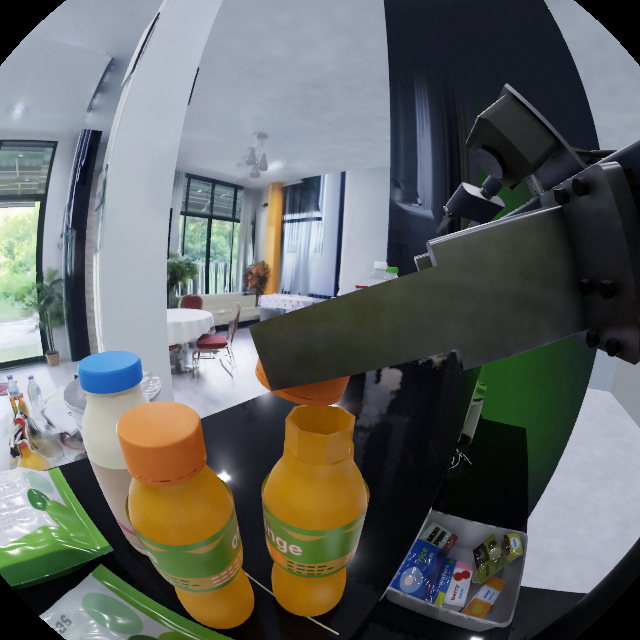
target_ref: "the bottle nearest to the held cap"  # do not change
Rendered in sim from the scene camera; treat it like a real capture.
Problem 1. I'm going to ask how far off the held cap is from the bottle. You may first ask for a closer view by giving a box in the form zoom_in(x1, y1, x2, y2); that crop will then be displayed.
zoom_in(200, 290, 410, 500)
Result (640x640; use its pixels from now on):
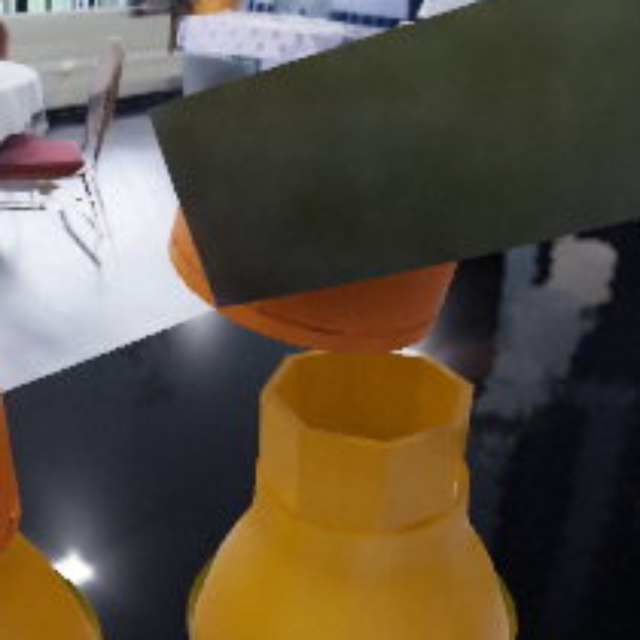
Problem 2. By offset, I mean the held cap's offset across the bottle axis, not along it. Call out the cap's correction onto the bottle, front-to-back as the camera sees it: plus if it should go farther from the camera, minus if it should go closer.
+1.8 mm
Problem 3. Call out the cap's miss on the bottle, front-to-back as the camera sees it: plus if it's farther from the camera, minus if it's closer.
-1.8 mm
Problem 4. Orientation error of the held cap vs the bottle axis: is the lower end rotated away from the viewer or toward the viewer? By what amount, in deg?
away, 3 degrees
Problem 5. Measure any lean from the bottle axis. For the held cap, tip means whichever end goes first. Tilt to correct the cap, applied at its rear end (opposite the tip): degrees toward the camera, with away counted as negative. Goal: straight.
-3°
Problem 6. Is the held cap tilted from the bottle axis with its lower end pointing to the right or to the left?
left
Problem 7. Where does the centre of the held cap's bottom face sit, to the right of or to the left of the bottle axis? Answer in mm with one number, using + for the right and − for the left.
-8.8
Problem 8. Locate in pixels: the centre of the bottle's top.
(369, 389)
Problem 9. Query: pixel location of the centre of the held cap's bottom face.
(302, 278)
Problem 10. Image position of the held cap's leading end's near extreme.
(290, 348)
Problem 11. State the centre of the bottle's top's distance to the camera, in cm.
11.0 cm
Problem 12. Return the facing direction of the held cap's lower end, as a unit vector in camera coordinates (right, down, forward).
[-0.30, 0.93, 0.22]
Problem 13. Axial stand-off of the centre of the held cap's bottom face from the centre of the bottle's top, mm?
15.7 mm
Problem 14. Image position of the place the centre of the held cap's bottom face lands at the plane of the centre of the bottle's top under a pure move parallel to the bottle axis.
(298, 393)
